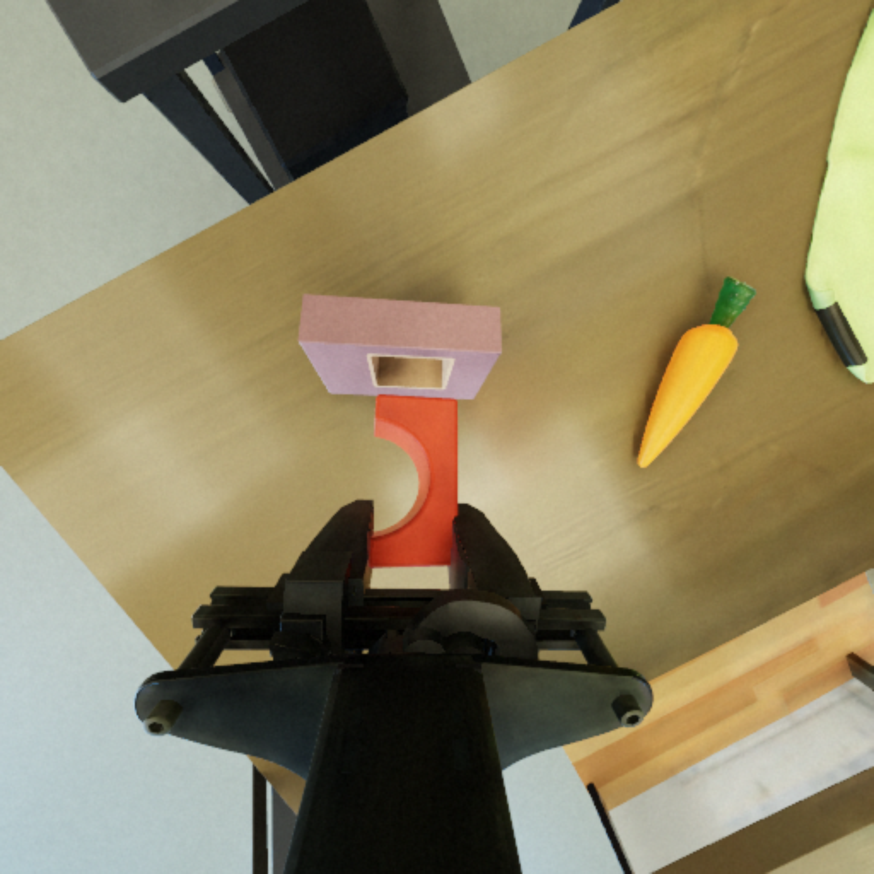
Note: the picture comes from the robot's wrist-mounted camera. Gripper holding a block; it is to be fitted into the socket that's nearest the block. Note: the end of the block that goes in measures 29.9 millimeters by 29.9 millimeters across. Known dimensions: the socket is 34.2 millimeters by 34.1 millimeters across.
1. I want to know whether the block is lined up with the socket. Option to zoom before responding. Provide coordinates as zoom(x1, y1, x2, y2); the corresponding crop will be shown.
zoom(210, 220, 700, 710)
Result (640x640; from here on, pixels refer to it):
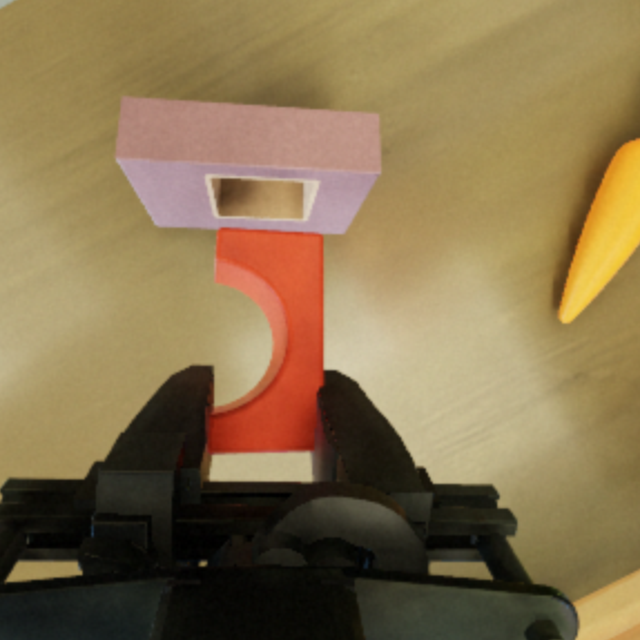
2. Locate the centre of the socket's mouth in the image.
[261, 200]
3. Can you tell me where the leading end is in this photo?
[265, 244]
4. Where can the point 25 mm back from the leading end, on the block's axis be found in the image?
[264, 325]
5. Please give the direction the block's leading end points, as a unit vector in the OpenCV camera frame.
[0.00, -0.98, 0.21]
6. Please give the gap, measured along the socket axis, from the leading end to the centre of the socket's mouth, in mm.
23.6
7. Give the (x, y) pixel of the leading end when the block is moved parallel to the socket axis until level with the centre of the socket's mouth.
[267, 174]
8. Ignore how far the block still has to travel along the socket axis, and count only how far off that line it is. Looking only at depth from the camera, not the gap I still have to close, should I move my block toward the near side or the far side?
Toward the far side.
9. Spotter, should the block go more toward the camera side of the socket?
No
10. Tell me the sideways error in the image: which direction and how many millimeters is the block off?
Right, 1.6 mm
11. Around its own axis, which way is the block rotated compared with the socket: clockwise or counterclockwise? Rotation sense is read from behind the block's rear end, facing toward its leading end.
clockwise
